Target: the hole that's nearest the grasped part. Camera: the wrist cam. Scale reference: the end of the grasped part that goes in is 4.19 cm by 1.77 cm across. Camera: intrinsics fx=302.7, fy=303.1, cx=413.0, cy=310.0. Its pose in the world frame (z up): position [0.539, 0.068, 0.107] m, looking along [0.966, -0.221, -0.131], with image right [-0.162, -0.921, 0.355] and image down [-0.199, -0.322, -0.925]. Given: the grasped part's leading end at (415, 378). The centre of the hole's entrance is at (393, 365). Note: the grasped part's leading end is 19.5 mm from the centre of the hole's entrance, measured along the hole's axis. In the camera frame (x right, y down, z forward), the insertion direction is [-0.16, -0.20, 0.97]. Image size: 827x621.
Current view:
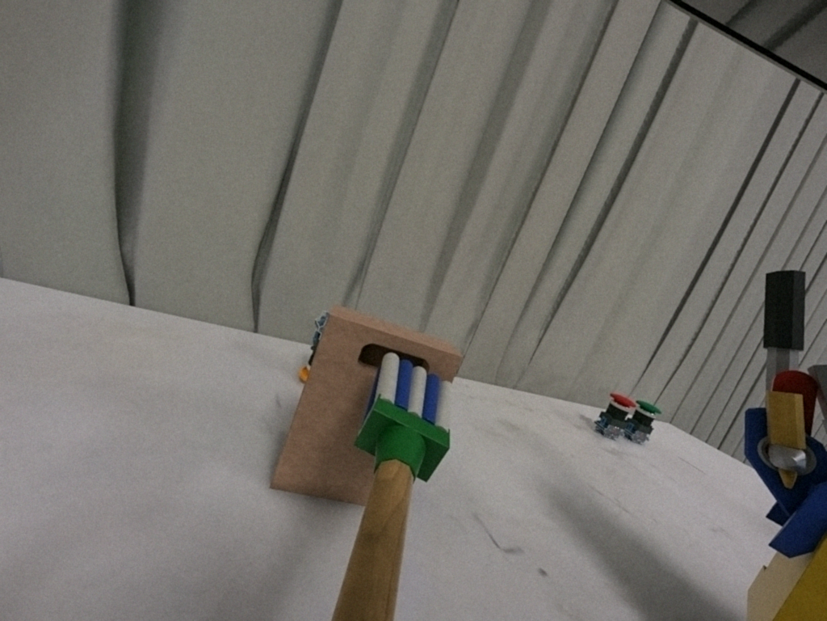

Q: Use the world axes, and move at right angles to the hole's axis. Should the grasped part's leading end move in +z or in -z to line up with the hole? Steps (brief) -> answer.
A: Move right ≈ -9.4 mm, along [0.00, -0.79, 0.62]
Move away from the camera ≈ -3.2 mm, along [0.00, -0.62, -0.79]
z: -9.4 × 0.62 + -3.2 × -0.79 = -3.3 mm
So: -z
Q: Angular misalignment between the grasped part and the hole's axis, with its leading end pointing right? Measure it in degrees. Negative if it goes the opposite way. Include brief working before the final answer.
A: Leading end at (415, 378)
50 mm back along its center line: (401, 441)
If it were straight, that would be at (437, 432)
The difference has a component of 36.5 px left
At about 2.61 px/mm, that's 36.5 / 2.61 = 14.0 mm
Its tail end leans asin(14.0 / 50) = 16° that way, so its leading end points right
So: 16
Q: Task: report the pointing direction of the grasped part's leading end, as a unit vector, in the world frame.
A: [0.96, -0.23, 0.16]
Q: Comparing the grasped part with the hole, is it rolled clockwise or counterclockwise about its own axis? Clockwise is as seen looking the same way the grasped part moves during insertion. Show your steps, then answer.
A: Across its leading end, its midline runs from (381, 361) to (449, 396)
Matched to the hole, that would run from (380, 364) to (451, 393)
So it's rolled about 6° clockwise
So: Clockwise
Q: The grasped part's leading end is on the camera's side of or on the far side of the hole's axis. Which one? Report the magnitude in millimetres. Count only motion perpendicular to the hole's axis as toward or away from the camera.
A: 3.2 mm to the far side
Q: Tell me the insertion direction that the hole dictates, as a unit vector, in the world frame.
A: [1.00, 0.00, 0.00]
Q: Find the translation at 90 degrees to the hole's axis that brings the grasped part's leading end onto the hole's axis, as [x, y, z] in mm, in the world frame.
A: [0.0, 9.3, -3.3]
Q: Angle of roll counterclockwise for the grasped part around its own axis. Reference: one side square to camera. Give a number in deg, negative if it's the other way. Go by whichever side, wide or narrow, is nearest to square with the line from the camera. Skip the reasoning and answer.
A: -16
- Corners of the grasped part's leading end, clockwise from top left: (387, 349), (456, 384), (442, 407), (375, 372)
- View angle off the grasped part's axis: 29 deg
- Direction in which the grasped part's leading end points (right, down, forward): [0.11, -0.27, 0.96]
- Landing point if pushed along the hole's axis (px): (410, 365)
